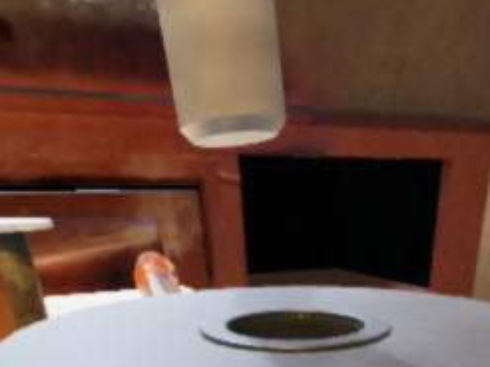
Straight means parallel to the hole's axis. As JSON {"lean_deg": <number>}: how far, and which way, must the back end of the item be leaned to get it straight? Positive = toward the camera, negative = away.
{"lean_deg": 4}

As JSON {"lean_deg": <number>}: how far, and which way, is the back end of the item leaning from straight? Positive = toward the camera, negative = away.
{"lean_deg": -4}

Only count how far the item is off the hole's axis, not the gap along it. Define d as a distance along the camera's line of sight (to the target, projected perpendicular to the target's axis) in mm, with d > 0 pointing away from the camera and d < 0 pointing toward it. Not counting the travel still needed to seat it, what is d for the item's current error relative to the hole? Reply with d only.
7.7

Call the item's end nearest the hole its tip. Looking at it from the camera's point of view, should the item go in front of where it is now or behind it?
front

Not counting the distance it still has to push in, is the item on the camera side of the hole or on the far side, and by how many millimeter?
On the far side, 7.7 mm.

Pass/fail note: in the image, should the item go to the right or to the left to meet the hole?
To the right

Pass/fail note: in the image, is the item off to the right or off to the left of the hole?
Off to the left

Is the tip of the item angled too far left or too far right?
Too far right

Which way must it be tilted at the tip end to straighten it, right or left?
left
